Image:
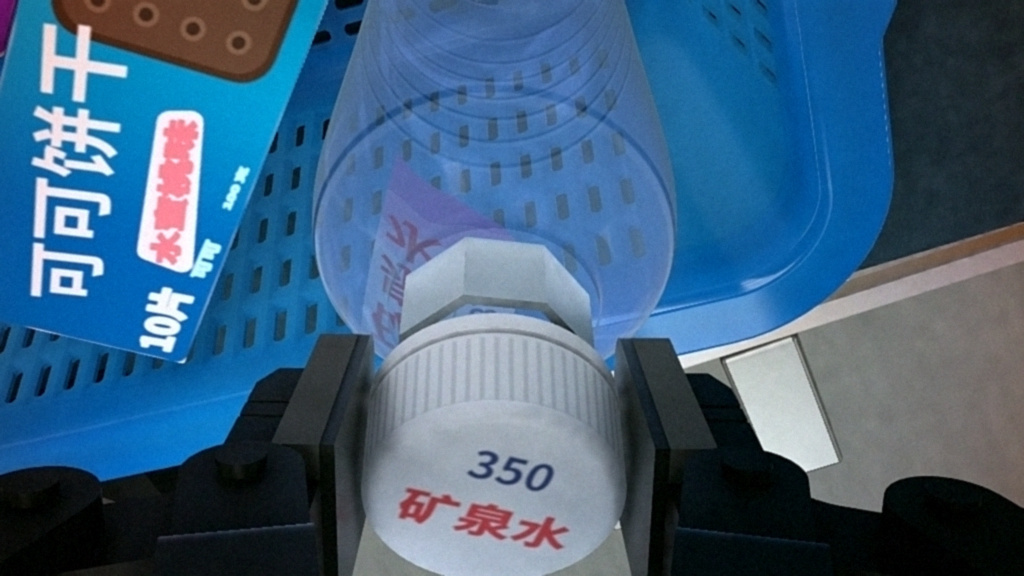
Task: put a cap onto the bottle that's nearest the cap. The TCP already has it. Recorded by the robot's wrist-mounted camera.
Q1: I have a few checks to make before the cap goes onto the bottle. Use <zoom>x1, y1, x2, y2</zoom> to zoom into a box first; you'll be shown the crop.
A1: <zoom>280, 160, 680, 560</zoom>
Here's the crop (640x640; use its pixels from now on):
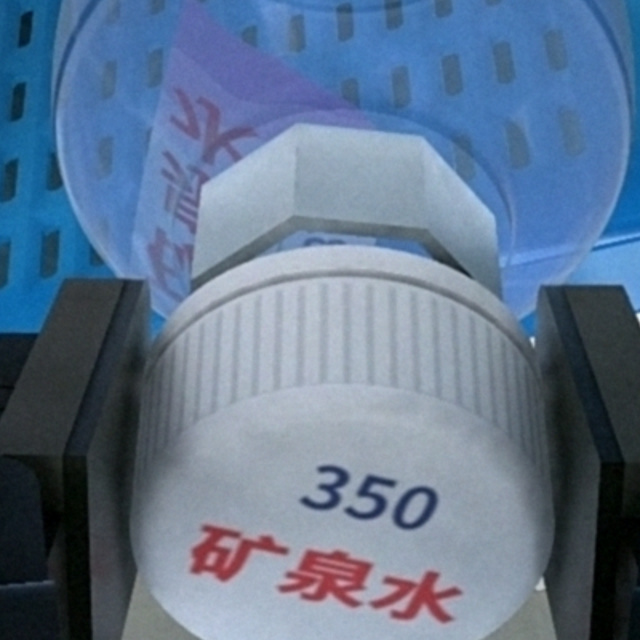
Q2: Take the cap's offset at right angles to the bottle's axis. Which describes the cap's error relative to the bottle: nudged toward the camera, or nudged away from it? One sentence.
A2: It's nudged away from the camera.
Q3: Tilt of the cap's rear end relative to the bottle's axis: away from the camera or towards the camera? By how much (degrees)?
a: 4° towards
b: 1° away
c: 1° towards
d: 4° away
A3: d
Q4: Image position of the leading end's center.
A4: (342, 393)
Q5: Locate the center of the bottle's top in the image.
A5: (341, 345)
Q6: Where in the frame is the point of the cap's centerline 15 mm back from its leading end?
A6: (342, 533)
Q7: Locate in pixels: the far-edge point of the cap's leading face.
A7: (341, 525)
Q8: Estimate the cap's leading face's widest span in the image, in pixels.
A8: 398 px
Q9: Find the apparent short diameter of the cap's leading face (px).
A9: 282 px
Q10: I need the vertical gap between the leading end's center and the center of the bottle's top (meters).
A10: 0.0022 m
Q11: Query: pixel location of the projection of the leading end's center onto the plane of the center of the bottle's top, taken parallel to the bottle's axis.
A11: (342, 376)
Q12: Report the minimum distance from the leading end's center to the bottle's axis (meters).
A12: 0.0033 m
